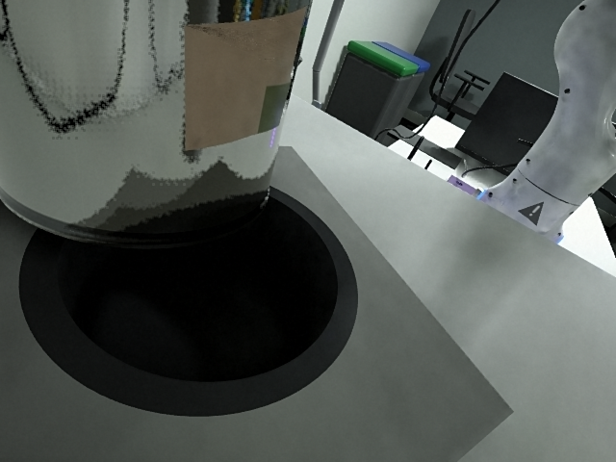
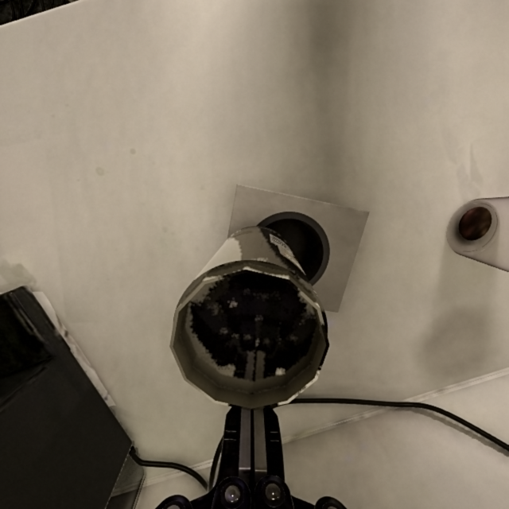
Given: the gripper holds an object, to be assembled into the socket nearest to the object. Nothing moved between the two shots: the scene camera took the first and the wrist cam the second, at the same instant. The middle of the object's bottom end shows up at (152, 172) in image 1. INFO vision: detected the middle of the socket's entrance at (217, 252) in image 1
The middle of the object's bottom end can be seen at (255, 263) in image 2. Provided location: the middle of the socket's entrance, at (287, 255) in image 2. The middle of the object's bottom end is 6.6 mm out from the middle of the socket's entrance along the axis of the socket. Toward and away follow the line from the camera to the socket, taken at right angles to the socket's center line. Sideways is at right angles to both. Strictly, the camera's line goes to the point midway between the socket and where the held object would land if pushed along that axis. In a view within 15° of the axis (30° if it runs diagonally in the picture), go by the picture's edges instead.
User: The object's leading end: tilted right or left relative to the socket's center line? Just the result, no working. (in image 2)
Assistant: Right
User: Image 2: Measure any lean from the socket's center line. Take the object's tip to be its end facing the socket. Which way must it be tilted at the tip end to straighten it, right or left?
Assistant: left
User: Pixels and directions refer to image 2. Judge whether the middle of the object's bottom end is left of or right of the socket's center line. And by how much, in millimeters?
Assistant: Left, 31.5 mm
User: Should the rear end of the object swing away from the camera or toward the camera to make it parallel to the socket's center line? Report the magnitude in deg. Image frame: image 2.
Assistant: Away, 3.4°
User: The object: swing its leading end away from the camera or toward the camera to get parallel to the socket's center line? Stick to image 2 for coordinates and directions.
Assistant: Toward
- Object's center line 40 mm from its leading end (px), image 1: (153, 28)
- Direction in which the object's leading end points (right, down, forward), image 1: [-0.26, 0.79, 0.55]
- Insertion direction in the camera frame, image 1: [-0.32, 0.73, 0.61]
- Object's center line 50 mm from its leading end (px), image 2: (254, 280)
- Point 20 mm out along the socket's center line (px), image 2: (291, 261)
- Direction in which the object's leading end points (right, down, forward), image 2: [0.03, -0.24, 0.97]
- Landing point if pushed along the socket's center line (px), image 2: (255, 261)
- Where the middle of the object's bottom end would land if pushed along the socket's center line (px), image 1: (151, 189)
